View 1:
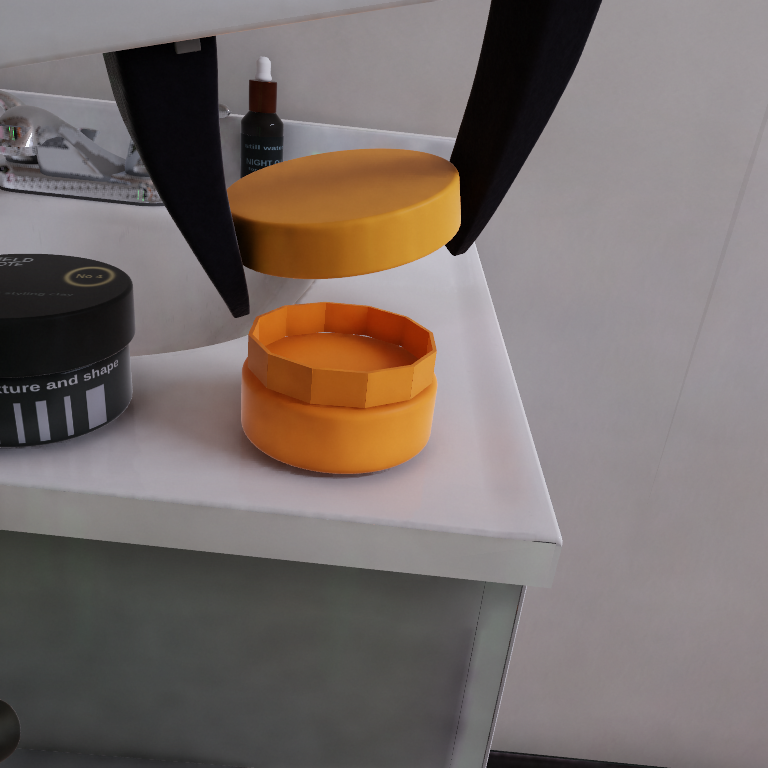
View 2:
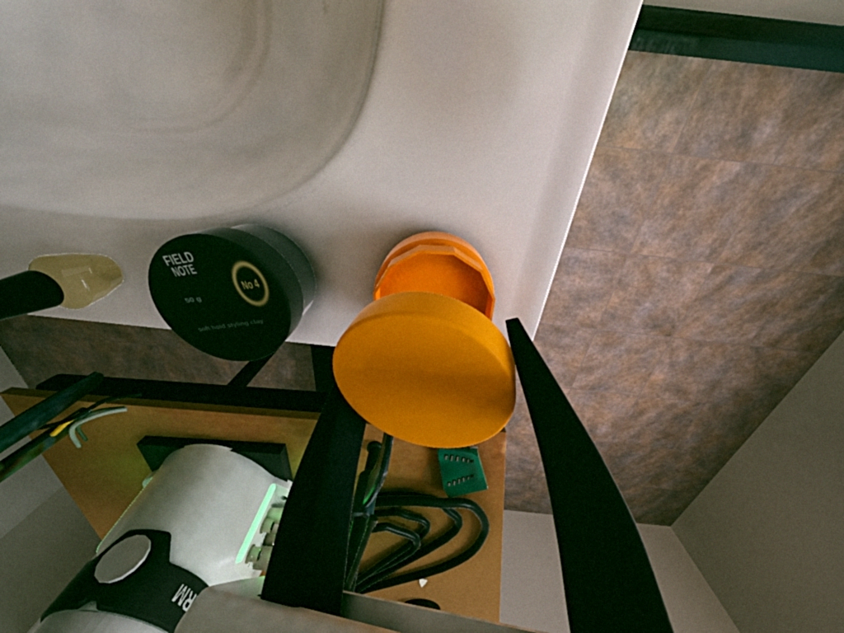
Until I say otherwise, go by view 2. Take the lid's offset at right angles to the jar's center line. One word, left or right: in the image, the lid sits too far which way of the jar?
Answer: left
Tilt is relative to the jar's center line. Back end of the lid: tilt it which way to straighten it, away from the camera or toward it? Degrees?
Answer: Toward the camera, 7.1°
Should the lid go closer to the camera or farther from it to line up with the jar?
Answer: Closer
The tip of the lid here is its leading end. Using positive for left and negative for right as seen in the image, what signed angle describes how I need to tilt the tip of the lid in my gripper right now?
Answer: 11.6°
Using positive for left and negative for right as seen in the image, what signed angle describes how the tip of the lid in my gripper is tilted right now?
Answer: -11.6°
